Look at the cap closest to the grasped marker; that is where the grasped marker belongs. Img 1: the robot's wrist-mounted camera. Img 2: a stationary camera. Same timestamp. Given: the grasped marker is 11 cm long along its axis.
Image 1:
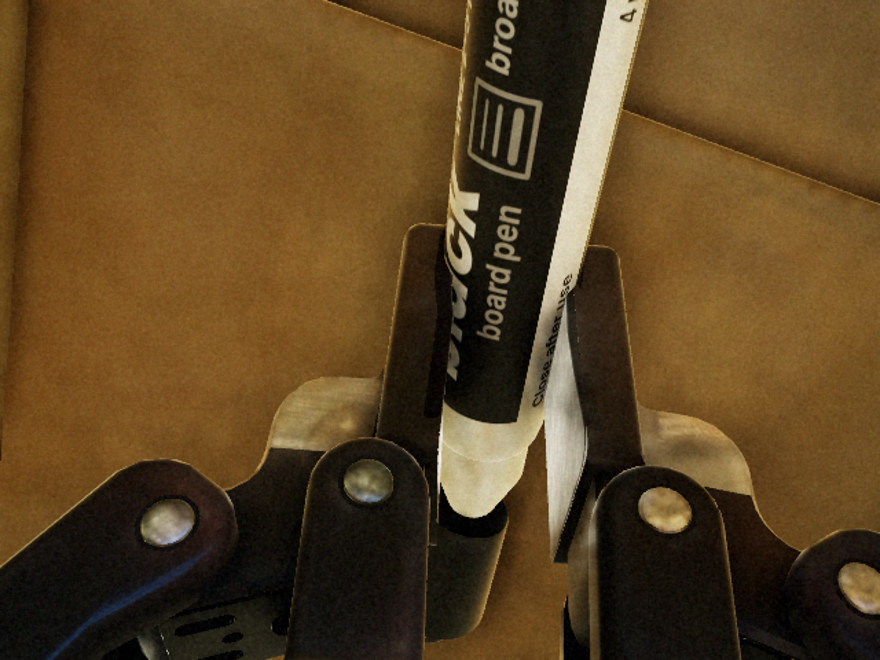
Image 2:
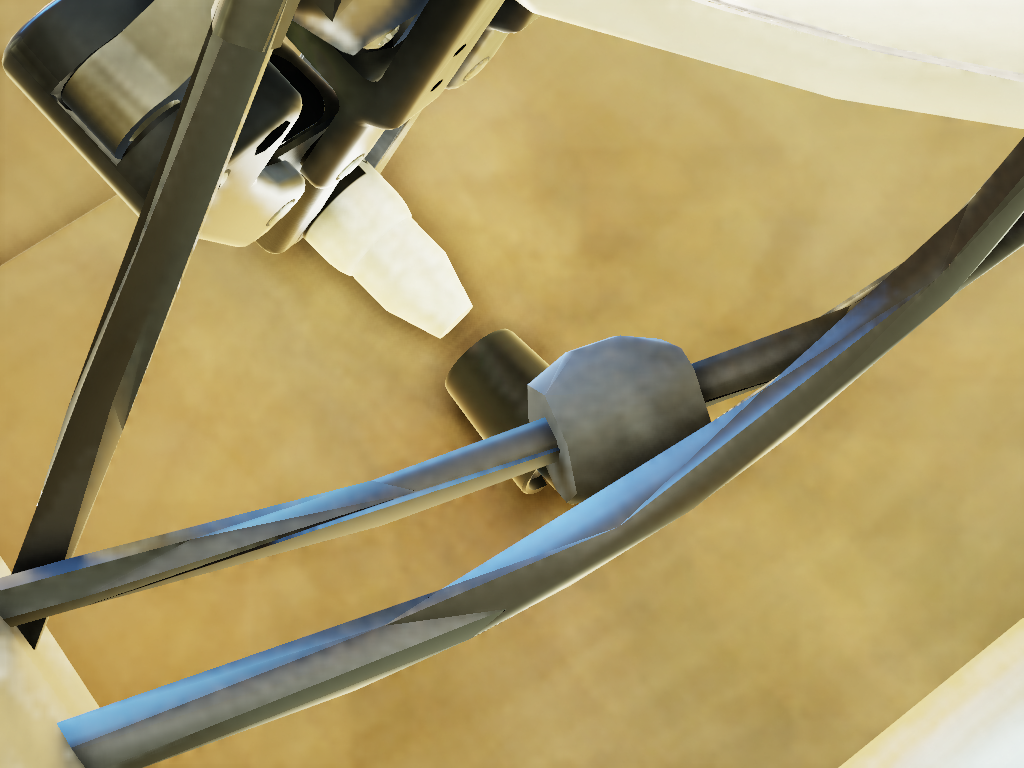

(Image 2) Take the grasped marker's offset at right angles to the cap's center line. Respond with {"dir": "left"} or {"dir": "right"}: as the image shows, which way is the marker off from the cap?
{"dir": "right"}
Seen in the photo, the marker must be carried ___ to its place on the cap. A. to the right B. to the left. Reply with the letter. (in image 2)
B
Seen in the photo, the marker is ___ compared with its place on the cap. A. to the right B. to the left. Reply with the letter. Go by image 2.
A
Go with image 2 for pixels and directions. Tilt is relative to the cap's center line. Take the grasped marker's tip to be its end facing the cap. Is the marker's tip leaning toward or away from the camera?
It's leaning away from the camera.
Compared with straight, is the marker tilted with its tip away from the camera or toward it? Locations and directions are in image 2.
It's tilted with its tip away from the camera.
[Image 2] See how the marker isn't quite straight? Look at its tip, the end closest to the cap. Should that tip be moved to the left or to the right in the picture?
Left
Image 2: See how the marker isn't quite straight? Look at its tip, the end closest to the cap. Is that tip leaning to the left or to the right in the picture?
Right
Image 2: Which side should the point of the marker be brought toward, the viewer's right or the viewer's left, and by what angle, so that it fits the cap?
The viewer's left, 2°
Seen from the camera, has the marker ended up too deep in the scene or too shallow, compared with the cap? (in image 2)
Too shallow
